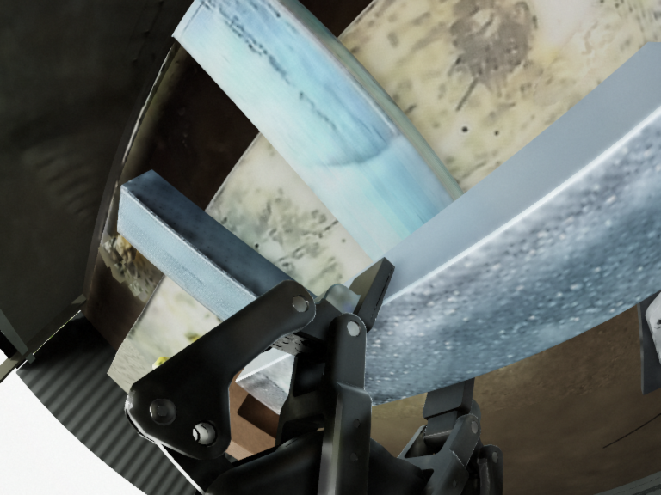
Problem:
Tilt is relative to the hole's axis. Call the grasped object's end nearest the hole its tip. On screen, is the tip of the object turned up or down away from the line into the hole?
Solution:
up
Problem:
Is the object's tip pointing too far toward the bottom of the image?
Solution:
No
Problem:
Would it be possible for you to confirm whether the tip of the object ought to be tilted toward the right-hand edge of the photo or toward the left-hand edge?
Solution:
It ought to be tilted toward the right-hand edge.
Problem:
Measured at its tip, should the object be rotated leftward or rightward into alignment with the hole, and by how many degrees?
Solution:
Rightward, 3°
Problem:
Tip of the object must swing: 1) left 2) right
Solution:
2
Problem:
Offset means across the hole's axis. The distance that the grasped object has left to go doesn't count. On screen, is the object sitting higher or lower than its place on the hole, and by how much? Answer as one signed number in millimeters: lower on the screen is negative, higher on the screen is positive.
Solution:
+15.9 mm
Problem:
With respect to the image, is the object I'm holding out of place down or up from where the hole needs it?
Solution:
up
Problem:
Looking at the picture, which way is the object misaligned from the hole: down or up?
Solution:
Up
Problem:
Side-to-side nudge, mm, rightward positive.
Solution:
11.7 mm
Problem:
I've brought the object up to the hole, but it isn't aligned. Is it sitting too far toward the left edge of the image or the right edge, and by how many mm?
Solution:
The left edge, 11.7 mm
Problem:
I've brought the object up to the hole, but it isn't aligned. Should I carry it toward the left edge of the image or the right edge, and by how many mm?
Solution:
The right edge, 11.7 mm
